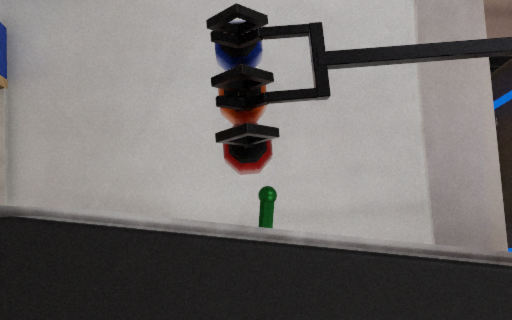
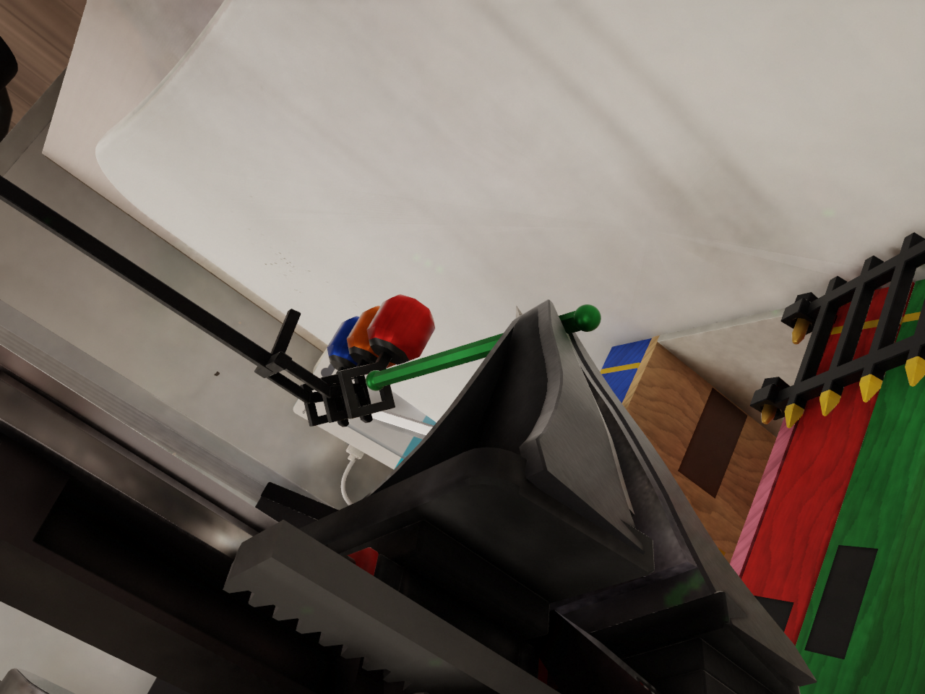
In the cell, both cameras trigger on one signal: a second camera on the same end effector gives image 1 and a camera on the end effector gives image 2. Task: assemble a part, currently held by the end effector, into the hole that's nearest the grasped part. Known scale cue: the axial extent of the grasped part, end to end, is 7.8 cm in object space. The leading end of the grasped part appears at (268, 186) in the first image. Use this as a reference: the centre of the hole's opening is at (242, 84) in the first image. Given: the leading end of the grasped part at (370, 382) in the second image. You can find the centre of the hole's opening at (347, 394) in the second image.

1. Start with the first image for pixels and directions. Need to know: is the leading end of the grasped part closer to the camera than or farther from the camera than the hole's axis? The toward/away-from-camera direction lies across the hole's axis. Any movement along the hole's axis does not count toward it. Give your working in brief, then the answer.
The first image: leading end at (268, 186), hole at (242, 84)
The second image: leading end at (370, 382), hole at (347, 394)
Let g be the gap along the axis, d the offset away from the first image's camera, and s the offset to the right in the first image
s ≈ 4.7 mm
In the first image it looks 29.4 mm out along the axis: 0.95 g + 0.31 d = 29.4
In the second image it looks -1.7 mm across the axis (down is positive): -0.71 d - 0.7 s = -1.7
Solving: g = 31.7 mm, d = -2.2 mm
Answer: closer

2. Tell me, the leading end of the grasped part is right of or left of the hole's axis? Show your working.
Leading end at (268, 186), hole at (242, 84)
Gap along the axis ≈ 31.7 mm
Pushed straight in, it lands at (258, 80)
Its miss has a component of 15.7 px right
Scale that way ≈ 3.34 px/mm
Offset = 15.7 / 3.34 = 4.7 mm
Answer: right

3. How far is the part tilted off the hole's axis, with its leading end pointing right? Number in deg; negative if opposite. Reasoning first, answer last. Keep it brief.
Leading end at (268, 186)
10 mm back along its center line: (265, 220)
If it were straight, that would be at (271, 220)
The difference has a component of 5.6 px left
At about 3.5 px/mm, that's 5.6 / 3.5 = 1.6 mm
Its rear end leans asin(1.6 / 10) = 9° that way, so its leading end points right
Answer: +9

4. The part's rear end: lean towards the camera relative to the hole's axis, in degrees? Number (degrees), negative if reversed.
-10
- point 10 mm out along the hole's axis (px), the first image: (245, 116)
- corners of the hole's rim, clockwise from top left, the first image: (223, 85), (242, 77), (262, 82), (242, 90)
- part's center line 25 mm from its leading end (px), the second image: (428, 364)
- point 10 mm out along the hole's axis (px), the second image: (359, 391)
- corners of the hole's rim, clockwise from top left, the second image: (331, 383), (357, 378), (363, 405), (337, 411)
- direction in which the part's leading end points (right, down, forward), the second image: [-0.65, 0.20, 0.74]
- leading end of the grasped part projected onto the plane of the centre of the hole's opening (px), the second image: (330, 393)

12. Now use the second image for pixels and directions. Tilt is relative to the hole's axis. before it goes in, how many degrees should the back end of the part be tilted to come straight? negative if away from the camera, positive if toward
+13°

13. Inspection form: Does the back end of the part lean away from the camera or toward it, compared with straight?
The back end leans 13° away from the camera.
